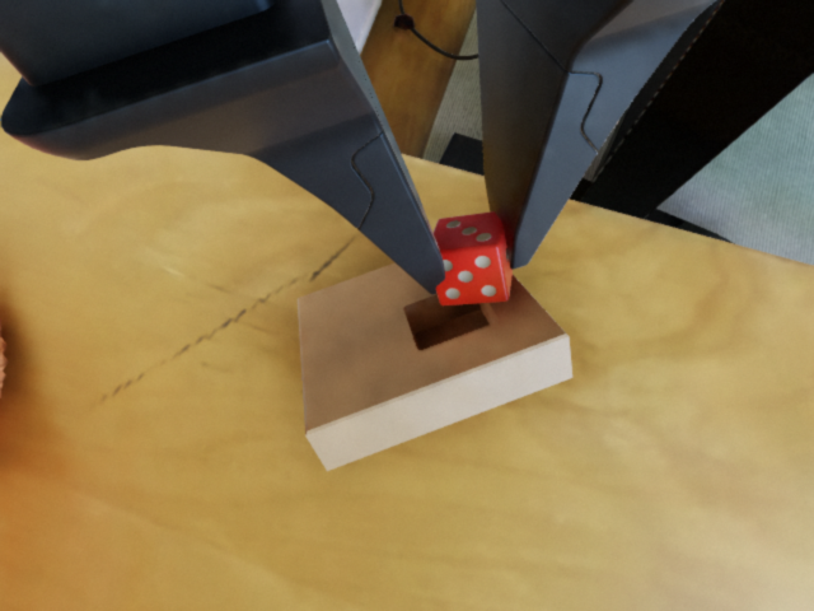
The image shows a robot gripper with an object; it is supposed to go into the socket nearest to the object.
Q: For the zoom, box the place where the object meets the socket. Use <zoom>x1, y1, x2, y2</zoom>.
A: <zoom>310, 140, 600, 430</zoom>
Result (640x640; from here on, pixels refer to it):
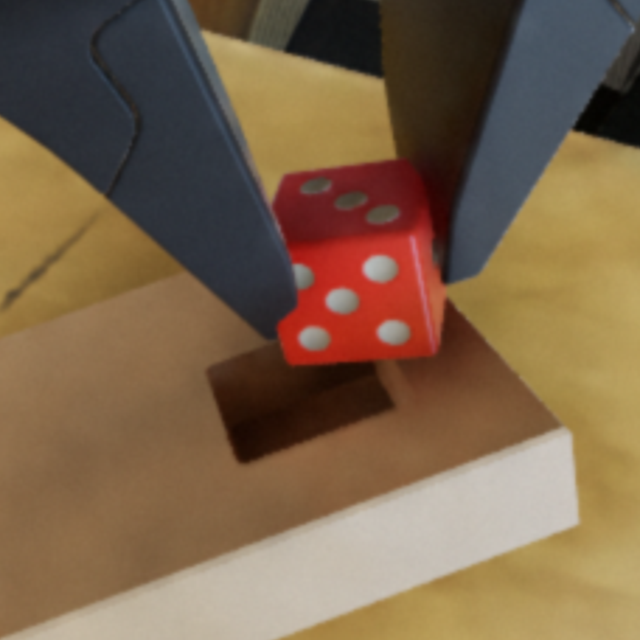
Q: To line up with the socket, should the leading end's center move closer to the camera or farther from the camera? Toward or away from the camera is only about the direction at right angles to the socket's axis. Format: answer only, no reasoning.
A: Closer
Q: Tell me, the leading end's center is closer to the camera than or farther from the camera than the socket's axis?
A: Farther
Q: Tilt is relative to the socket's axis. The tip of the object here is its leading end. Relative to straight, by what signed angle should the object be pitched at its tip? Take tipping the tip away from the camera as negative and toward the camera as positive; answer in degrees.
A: +2.3°
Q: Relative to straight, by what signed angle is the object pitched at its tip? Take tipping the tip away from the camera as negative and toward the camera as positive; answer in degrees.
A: -2.3°
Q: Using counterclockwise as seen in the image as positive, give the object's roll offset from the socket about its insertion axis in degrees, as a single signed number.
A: -26.4
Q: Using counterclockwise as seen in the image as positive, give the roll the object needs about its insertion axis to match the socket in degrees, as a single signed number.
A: 26.4
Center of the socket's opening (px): [304, 382]
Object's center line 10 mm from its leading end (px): [353, 239]
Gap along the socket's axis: 2.0 mm
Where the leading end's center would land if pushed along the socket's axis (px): [373, 334]
